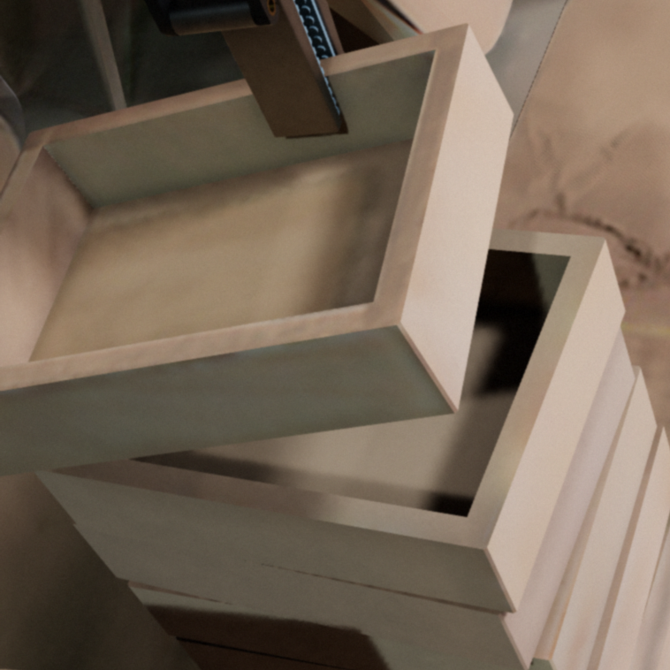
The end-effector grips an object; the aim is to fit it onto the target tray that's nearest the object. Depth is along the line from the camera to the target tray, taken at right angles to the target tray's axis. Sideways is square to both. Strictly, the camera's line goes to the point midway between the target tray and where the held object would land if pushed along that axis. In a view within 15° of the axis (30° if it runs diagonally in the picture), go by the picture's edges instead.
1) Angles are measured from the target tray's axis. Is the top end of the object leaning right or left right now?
Left
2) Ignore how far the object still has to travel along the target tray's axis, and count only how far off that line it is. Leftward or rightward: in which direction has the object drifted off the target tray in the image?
Leftward
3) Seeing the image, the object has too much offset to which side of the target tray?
The left
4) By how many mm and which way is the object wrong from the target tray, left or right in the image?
11.7 mm left
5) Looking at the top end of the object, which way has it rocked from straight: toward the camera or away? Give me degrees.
Away from the camera, 5.5°
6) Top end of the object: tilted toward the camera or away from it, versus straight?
Away
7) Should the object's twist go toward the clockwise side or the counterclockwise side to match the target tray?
clockwise
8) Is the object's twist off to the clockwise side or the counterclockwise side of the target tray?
counterclockwise
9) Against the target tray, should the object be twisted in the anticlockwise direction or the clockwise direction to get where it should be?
clockwise
